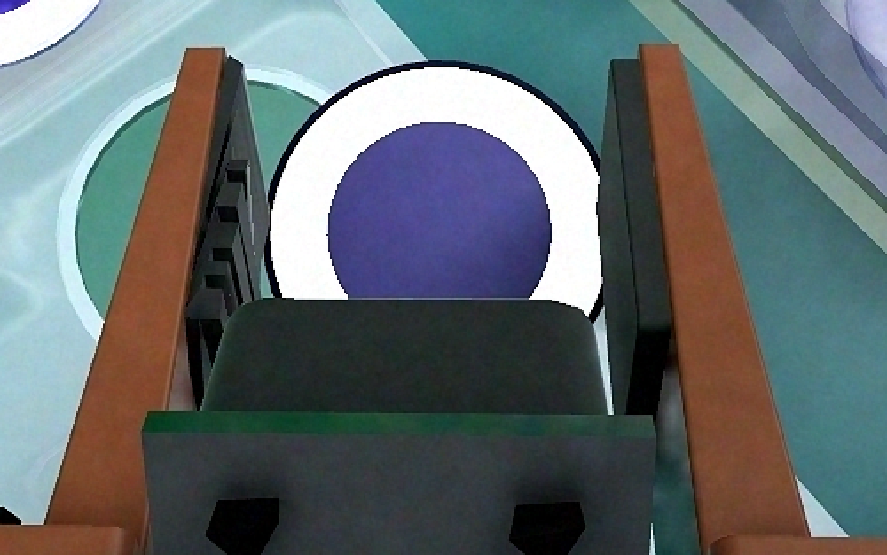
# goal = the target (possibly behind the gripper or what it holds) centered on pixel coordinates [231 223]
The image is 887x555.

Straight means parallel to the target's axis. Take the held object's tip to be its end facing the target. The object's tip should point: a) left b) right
a
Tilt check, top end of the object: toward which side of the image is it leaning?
Left
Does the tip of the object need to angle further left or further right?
Further left
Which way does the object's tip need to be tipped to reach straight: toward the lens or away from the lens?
Toward the lens, by 8°.
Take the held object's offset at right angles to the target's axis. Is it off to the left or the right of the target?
right
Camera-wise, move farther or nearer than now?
Farther
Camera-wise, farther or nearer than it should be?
Nearer
